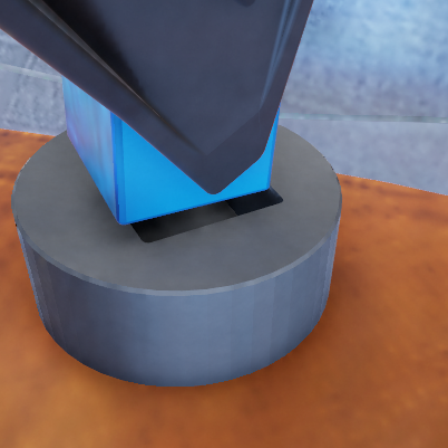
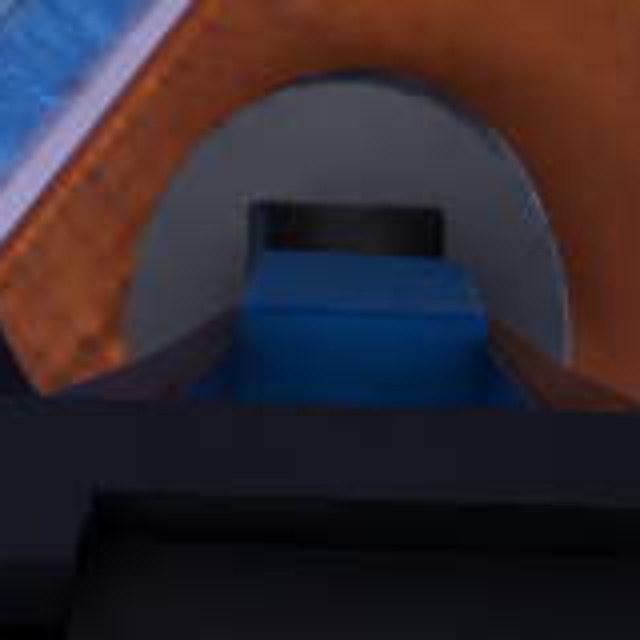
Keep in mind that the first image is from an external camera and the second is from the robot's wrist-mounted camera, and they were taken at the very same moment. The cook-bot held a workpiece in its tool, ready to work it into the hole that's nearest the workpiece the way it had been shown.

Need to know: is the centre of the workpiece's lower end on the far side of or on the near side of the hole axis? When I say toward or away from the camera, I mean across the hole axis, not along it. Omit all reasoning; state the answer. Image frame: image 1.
Near side
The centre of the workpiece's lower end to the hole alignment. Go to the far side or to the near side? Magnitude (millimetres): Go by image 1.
5 mm to the far side
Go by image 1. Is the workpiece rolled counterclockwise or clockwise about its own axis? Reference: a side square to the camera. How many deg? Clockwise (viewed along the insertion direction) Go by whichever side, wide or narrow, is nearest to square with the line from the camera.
22° counterclockwise
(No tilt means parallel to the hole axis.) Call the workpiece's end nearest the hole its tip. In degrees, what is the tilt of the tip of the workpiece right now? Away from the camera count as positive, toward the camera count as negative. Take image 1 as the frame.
+4°
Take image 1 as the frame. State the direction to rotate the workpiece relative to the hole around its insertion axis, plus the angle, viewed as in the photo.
counterclockwise, 2°
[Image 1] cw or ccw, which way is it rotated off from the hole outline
cw
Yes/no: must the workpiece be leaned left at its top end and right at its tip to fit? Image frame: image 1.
yes
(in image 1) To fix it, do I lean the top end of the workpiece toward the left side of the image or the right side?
Left side
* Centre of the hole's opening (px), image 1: (185, 181)
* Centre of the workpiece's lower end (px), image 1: (168, 162)
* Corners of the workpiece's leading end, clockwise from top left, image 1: (65, 134), (208, 110), (271, 190), (118, 229)
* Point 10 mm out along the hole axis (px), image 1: (184, 139)
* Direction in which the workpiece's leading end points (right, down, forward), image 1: [-0.19, 0.71, 0.68]
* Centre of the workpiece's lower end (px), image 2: (358, 373)
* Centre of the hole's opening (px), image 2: (343, 317)
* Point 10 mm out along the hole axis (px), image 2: (335, 338)
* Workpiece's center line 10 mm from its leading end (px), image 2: (357, 398)
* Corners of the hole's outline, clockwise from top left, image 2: (247, 200), (444, 207), (445, 442), (238, 431)
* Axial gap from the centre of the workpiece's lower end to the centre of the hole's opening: 8 mm
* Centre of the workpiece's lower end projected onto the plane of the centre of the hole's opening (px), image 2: (362, 354)
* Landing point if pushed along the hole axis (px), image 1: (170, 195)
